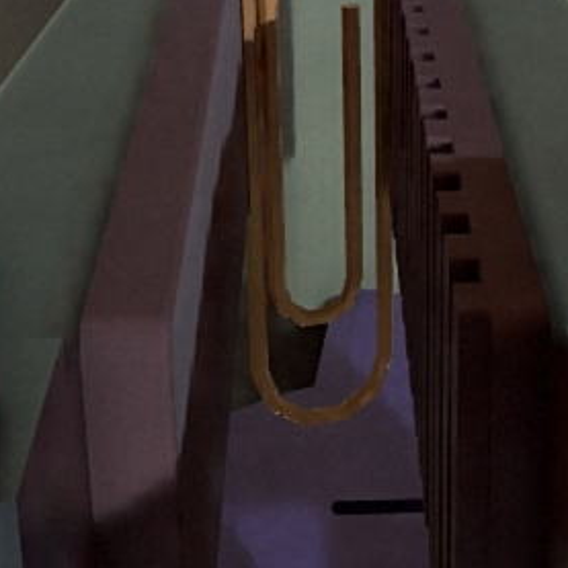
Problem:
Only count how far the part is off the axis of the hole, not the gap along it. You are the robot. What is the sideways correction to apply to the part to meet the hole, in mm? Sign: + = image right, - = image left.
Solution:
+6 mm
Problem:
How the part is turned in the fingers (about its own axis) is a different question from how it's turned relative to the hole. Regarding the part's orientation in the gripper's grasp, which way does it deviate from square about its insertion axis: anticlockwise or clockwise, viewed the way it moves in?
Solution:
Anticlockwise
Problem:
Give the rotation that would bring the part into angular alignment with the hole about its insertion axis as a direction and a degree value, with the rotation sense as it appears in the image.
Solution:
clockwise 14 deg
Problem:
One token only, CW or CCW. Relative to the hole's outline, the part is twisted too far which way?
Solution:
CCW
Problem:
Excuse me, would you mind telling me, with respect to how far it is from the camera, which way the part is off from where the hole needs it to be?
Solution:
Too near the camera
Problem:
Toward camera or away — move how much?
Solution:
2 mm away from the camera.
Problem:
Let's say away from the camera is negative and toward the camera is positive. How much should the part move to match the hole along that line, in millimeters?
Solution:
-2 mm
